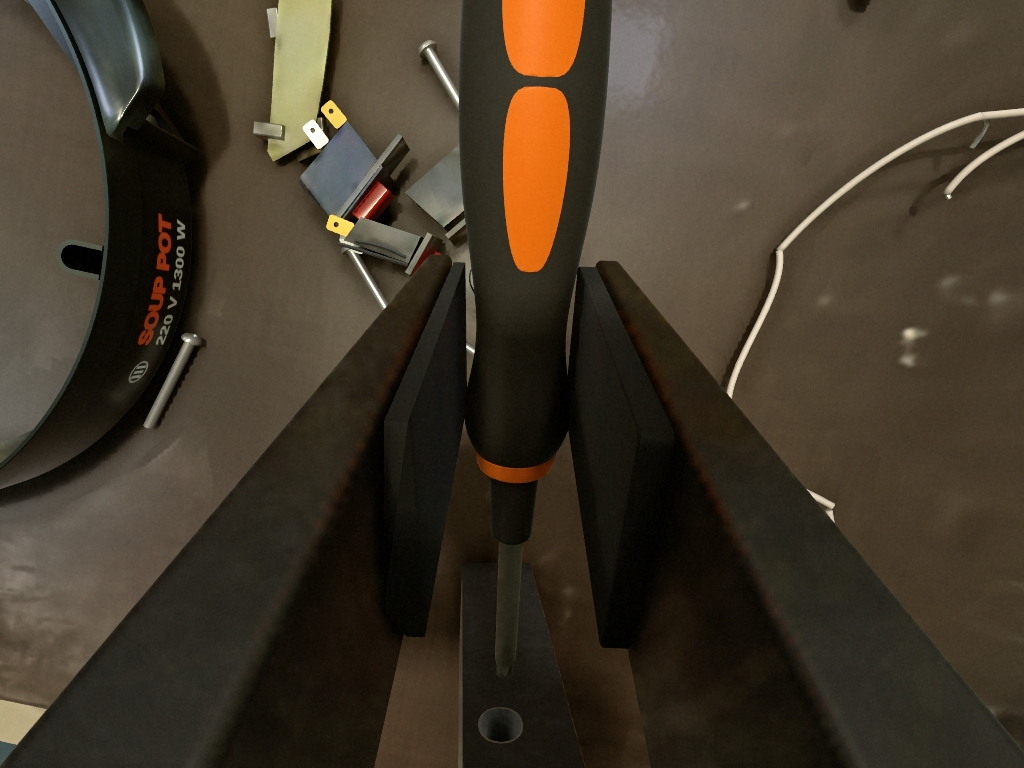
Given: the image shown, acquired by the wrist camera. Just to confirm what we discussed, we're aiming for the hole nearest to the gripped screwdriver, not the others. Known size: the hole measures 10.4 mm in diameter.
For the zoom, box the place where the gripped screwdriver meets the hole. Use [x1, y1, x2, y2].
[390, 528, 630, 768]
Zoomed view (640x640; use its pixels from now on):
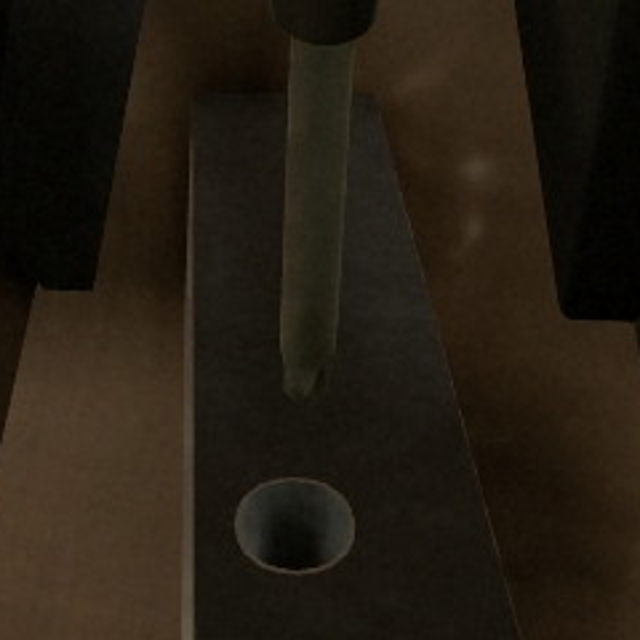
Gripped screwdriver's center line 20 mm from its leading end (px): x=312, y=251
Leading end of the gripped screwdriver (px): x=305, y=405
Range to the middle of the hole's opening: 15.2 cm
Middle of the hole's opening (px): x=295, y=523
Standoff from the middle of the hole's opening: 12.3 mm
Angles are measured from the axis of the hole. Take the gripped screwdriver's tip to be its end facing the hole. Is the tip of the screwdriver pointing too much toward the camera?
No
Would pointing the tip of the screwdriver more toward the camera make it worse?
No
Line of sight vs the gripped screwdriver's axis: 35 degrees
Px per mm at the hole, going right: 10.7
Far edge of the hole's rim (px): x=297, y=480
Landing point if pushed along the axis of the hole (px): x=299, y=525
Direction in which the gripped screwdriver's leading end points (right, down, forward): [-0.04, 0.91, 0.42]
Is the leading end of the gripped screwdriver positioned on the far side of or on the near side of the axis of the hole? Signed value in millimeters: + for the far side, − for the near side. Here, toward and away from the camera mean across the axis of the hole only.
-0.1
